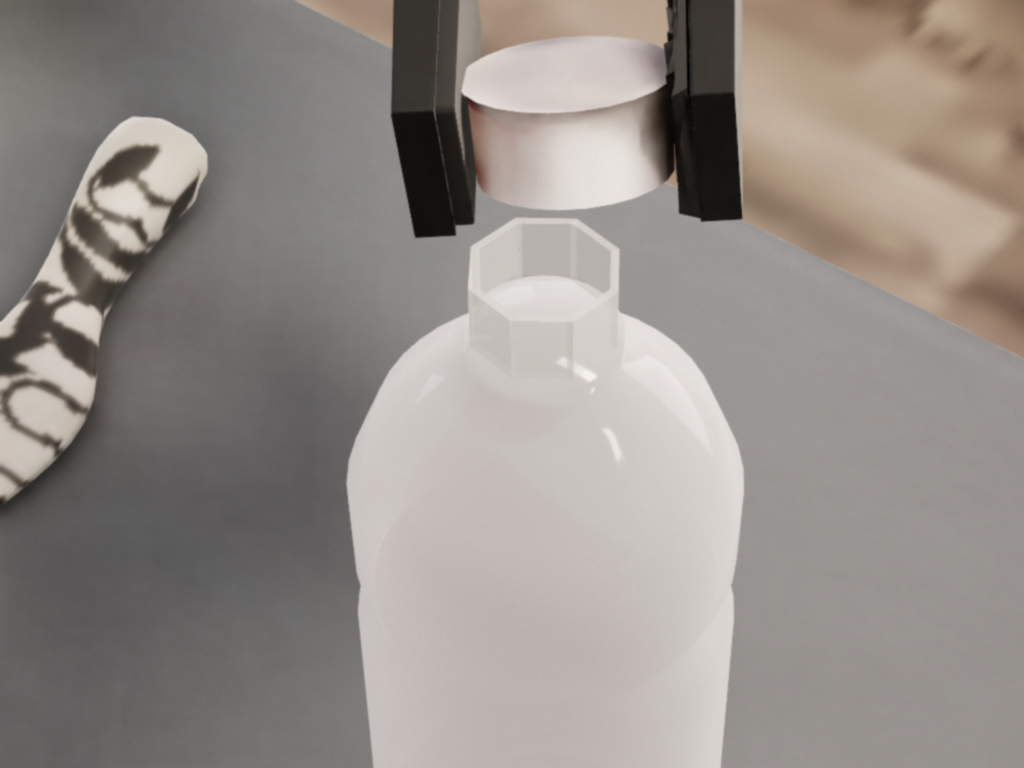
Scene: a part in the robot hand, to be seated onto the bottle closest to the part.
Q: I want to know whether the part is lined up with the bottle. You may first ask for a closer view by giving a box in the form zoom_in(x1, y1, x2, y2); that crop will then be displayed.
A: zoom_in(390, 60, 770, 440)
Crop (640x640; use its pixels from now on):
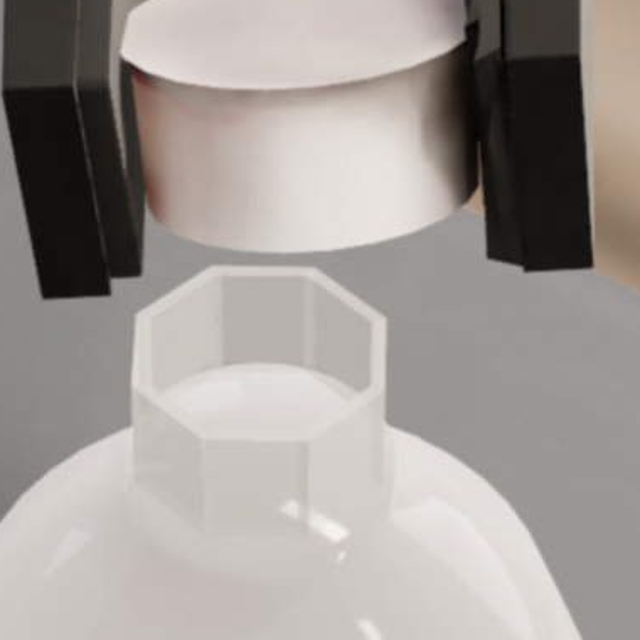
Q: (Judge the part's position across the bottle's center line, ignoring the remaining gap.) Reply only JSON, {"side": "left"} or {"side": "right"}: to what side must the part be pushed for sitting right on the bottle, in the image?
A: {"side": "left"}
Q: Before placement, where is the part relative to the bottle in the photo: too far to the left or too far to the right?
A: It's too far to the right.
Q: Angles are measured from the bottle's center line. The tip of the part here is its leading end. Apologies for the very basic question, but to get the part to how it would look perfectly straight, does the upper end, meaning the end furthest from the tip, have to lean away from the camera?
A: No
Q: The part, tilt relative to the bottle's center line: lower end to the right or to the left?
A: right
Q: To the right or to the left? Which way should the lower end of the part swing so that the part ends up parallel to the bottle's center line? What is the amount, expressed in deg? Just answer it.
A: 5° left
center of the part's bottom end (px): [313, 187]
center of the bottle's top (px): [259, 352]
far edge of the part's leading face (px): [317, 127]
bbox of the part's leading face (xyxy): [146, 126, 479, 253]
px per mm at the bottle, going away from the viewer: 7.1
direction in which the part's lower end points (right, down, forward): [0.09, 0.90, 0.43]
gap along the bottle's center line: 21.2 mm
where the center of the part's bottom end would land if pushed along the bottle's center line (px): [312, 350]
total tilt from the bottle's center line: 20°
